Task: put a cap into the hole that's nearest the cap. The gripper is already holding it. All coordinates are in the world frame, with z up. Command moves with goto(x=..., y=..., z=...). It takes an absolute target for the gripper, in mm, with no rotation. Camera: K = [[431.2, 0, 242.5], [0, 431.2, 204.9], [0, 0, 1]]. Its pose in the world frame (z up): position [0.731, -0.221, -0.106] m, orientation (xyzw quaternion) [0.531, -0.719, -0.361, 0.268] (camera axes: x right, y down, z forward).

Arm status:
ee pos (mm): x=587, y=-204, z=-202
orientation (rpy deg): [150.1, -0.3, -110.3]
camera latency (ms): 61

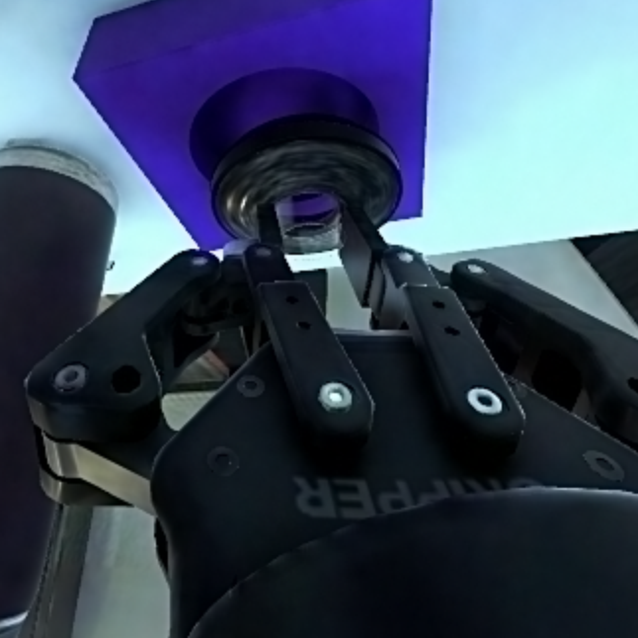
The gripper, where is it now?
x=587, y=-204, z=-202
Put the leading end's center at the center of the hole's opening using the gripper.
goto(x=593, y=-198, z=-215)
